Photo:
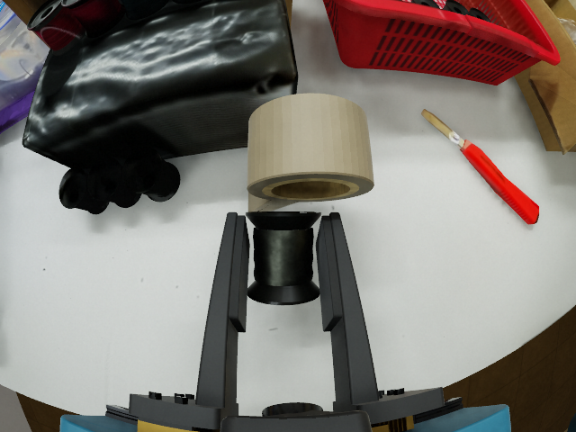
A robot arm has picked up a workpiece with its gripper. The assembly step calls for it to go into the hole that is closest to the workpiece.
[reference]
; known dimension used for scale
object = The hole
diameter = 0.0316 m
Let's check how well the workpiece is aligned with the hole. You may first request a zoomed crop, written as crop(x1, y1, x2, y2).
crop(170, 120, 400, 350)
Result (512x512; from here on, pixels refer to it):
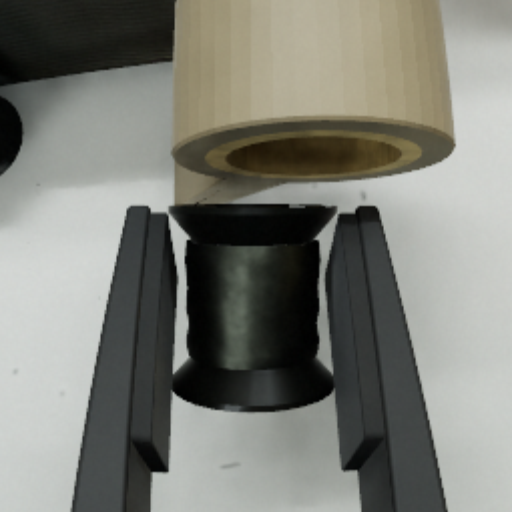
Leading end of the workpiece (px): (252, 205)
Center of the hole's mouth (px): (313, 158)
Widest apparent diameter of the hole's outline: 176 px
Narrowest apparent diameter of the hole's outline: 38 px
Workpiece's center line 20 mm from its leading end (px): (252, 312)
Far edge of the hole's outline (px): (310, 175)
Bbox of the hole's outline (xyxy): [225, 136, 401, 175]
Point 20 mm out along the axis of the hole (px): (316, 270)
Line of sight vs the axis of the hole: 78°
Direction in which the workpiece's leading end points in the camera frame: [0.00, -1.00, -0.03]
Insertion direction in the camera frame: [-0.02, -0.99, 0.12]
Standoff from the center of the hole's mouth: 8 mm
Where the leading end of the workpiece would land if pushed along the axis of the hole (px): (252, 163)

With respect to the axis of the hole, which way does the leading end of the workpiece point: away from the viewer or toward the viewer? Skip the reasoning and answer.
Toward

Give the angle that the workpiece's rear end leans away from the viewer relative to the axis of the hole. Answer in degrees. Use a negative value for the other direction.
9

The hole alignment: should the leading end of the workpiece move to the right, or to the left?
Right

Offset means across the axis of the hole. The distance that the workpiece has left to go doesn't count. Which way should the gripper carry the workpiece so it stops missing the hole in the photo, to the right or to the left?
It should carry it to the right.

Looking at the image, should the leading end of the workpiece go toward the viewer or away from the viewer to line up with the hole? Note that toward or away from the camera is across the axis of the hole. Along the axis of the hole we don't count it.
Toward

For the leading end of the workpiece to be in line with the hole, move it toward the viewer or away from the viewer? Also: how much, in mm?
3 mm toward
